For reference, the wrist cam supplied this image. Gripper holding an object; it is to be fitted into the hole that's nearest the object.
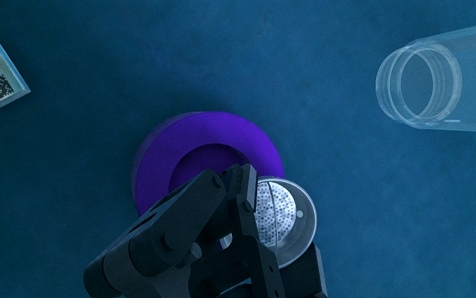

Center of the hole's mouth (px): (214, 189)
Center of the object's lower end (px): (262, 214)
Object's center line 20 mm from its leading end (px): (271, 230)
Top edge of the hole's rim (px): (214, 143)
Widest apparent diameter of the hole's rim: 93 px
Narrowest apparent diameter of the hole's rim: 87 px
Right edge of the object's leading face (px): (299, 213)
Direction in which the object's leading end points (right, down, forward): [-0.17, -0.24, 0.96]
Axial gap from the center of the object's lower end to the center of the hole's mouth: 25.1 mm
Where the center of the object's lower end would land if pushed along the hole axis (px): (246, 204)
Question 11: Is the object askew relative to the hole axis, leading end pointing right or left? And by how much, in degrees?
8° right
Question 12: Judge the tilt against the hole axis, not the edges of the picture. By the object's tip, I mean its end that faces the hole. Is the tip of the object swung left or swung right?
It's swung right.
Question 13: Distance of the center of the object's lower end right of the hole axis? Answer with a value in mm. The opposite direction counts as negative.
20.1
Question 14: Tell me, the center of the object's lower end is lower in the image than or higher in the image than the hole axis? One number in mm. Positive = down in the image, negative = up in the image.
10.5
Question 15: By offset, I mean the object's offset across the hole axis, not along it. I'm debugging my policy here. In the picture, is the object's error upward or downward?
Downward
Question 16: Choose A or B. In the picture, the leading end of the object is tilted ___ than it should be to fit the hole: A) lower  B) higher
B
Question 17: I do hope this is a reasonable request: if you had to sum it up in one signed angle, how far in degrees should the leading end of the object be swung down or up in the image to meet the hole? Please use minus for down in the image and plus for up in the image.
-9°
